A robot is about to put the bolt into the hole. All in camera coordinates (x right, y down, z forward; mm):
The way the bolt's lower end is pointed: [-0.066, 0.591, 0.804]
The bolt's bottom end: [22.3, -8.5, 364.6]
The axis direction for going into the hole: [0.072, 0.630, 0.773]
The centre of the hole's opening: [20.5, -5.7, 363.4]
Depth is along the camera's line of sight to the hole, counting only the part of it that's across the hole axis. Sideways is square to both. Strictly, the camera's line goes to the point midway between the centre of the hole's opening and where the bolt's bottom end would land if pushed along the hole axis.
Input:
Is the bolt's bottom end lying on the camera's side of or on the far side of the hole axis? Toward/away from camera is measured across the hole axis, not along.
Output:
far side

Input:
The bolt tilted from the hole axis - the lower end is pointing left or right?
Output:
left

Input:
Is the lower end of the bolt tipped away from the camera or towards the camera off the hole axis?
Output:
away

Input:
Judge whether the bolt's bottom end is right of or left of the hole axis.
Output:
right
